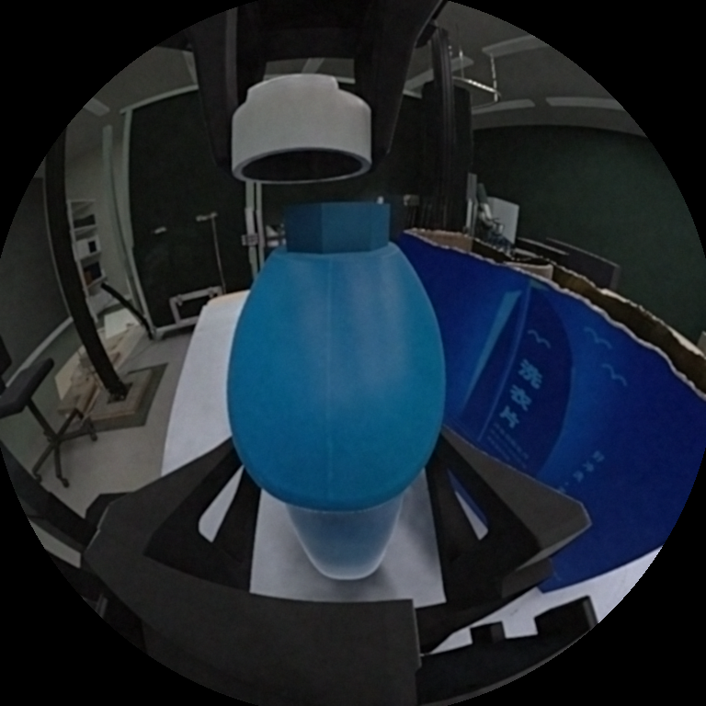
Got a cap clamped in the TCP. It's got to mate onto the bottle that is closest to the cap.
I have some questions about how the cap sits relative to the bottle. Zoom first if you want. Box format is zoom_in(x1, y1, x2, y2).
zoom_in(160, 10, 430, 280)
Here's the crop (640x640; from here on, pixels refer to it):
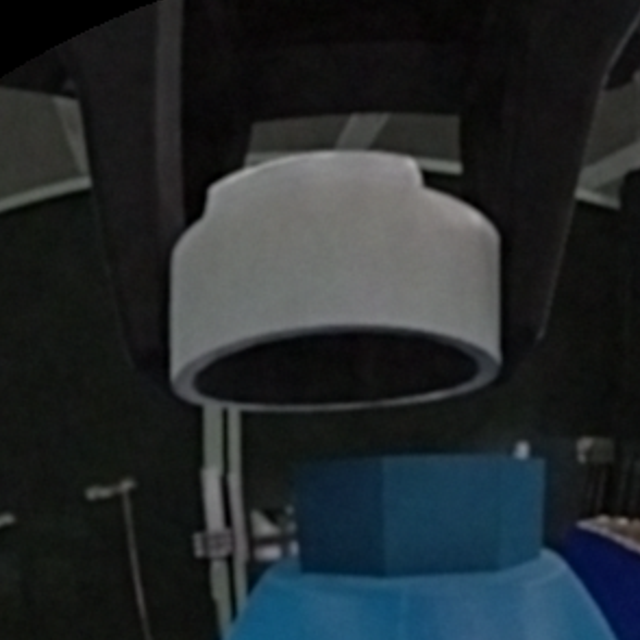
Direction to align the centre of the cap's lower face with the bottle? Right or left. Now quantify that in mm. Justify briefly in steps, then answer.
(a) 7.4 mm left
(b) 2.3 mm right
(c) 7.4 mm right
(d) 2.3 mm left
Lower end at [336, 377], bottle at [412, 457]
Gap along the axis ≈ 8.8 mm
Pushed straight on, it lands at [338, 461]
Its miss has a component of 73.8 px left
Scale that way ≈ 9.93 px/mm
Offset = 73.8 / 9.93 = 7.4 mm
=> c
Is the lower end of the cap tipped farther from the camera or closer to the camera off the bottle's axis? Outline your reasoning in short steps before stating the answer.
Lower end at [336, 377]
20 mm back along its center line: [337, 212]
If it were straight, that would be at [335, 204]
The difference has a component of 7.8 px farther from the camera
At about 3.6 px/mm, that's 7.8 / 3.6 = 2.2 mm
Its top leans asin(2.2 / 20) = 6° that way, so its lower end points closer to the camera
=> Closer
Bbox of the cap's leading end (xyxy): [173, 326, 499, 410]
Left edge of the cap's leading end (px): [179, 397]
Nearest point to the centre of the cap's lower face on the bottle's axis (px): [411, 377]
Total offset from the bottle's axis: 7.8 mm
